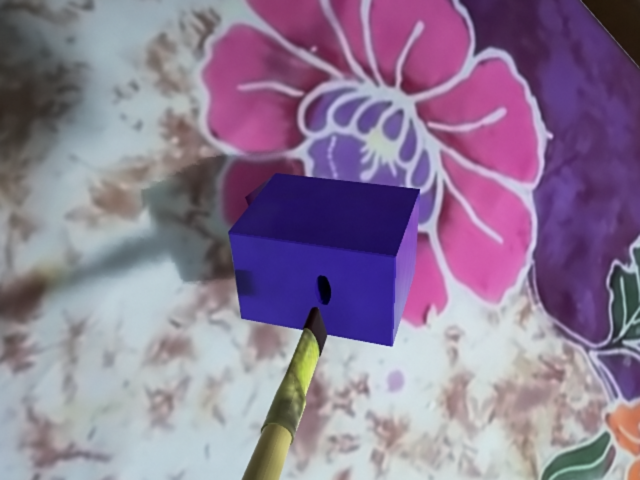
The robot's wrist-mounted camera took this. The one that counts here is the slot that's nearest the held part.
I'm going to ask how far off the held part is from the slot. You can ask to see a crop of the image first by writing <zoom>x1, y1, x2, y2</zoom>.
<zoom>180, 190, 400, 410</zoom>
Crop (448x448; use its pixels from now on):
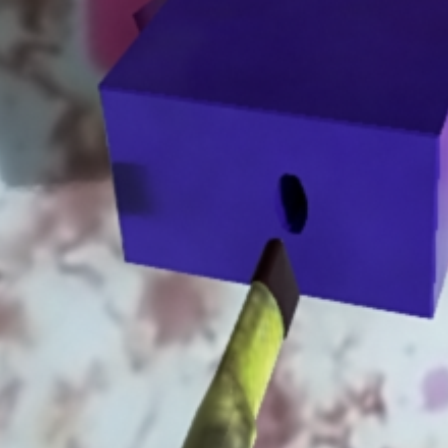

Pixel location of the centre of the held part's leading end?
(284, 266)

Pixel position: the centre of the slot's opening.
(290, 204)

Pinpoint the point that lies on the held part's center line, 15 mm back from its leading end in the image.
(257, 338)

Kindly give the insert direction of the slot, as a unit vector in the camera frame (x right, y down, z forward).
[0.30, -0.54, 0.79]

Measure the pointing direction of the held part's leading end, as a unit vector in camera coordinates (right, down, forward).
[0.22, -0.47, 0.86]

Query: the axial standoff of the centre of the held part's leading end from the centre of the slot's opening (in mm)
17

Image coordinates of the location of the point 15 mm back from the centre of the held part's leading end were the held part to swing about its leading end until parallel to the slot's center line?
(247, 345)

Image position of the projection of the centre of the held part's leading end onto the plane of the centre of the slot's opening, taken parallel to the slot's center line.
(319, 190)

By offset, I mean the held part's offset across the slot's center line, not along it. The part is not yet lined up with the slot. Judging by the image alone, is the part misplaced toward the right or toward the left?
Toward the right

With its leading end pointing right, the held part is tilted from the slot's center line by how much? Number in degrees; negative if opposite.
-3

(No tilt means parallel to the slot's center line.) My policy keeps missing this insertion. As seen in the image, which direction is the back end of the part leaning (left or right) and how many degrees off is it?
Right, 3 degrees

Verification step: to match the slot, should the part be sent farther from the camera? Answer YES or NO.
YES

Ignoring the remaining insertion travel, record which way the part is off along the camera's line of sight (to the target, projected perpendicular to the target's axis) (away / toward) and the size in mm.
Toward, 5 mm

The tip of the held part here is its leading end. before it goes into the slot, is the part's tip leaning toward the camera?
no

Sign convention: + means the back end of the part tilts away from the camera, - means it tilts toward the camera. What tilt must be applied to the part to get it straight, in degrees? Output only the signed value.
+7
